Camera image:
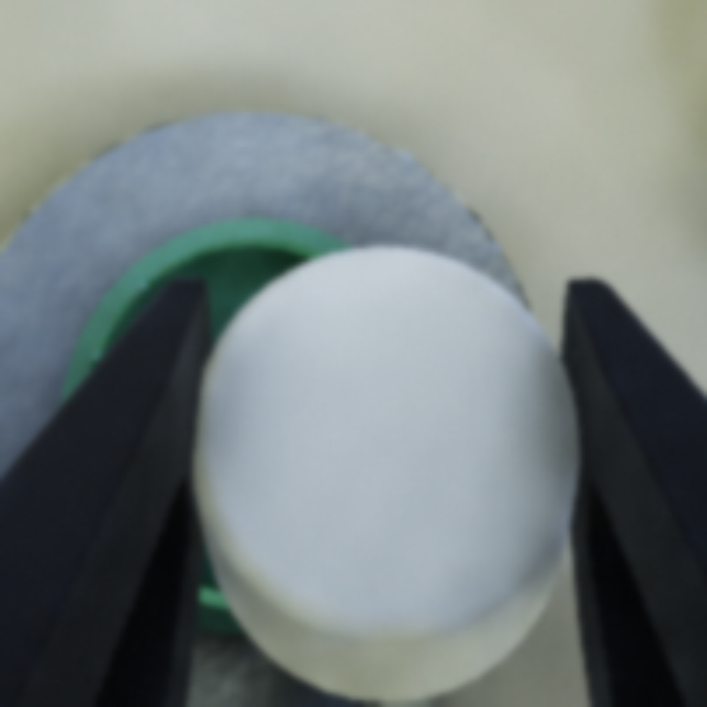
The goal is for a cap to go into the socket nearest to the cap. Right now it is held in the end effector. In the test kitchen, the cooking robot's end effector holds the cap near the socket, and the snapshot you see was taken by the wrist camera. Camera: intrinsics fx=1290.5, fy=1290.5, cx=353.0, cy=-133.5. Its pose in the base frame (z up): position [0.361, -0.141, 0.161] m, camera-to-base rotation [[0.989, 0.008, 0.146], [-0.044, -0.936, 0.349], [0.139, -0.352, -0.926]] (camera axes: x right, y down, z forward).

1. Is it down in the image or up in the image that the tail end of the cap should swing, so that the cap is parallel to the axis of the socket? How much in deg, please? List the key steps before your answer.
Leading end at (385, 493)
10 mm back along its center line: (384, 444)
If it were straight, that would be at (406, 505)
The difference has a component of 60.1 px up in the image
At about 14.11 px/mm, that's 60.1 / 14.11 = 4.3 mm
Its tail end leans asin(4.3 / 10) = 25° that way, so its leading end points down in the image
Answer: Down, 25 degrees
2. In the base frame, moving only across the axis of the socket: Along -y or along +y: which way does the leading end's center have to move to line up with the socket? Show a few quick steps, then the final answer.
Move right ≈ -10.1 mm, along [1.00, -0.04, 0.00]
Move down in the image ≈ -5.5 mm, along [-0.04, -1.00, 0.00]
y: -10.1 × -0.04 + -5.5 × -1.0 = 5.9 mm
Answer: +y
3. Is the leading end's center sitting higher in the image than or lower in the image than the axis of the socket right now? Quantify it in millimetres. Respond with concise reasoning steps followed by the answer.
Leading end at (385, 493), socket at (254, 415)
Gap along the axis ≈ 16.3 mm
Pushed straight in, it lands at (357, 476)
Its miss has a component of 62.4 px down in the image
Scale that way ≈ 11.37 px/mm
Offset = 62.4 / 11.37 = 5.5 mm
Answer: Lower, 5.5 mm
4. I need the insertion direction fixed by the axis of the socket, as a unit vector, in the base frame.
[0.00, 0.00, -1.00]
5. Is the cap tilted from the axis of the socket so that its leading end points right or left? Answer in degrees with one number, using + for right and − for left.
9
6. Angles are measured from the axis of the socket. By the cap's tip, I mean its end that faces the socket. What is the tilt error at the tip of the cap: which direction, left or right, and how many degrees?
Right, 9°
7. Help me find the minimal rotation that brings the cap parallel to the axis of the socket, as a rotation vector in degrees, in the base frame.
[26, 8, 0]
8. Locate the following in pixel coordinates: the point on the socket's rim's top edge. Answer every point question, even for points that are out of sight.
(258, 238)
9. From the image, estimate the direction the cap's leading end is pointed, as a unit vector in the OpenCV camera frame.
[0.03, 0.72, 0.69]
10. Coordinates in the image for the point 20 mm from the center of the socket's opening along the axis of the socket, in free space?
(270, 425)
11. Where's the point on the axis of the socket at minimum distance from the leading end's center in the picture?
(267, 423)
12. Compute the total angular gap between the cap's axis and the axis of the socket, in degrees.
27 degrees
